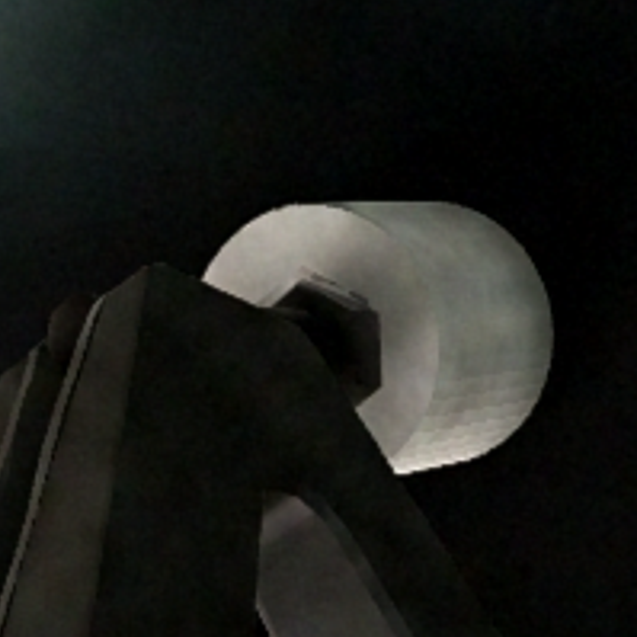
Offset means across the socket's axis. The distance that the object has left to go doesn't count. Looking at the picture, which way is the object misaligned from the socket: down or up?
Down
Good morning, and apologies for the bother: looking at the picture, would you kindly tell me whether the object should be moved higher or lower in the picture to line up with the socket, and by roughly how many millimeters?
Higher, by 0.7 mm
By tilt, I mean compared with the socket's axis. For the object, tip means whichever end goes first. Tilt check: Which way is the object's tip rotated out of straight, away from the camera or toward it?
The tip is rotated 10° toward the camera.
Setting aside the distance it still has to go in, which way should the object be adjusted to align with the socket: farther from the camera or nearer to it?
Farther
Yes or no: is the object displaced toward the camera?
Yes
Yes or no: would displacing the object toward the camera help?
No
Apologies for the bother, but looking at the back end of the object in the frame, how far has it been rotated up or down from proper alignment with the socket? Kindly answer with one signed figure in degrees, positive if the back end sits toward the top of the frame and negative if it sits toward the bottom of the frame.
+6°
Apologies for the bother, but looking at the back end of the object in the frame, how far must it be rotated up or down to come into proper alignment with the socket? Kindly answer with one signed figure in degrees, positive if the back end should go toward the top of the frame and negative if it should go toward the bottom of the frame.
-6°
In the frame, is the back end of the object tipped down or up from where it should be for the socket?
up
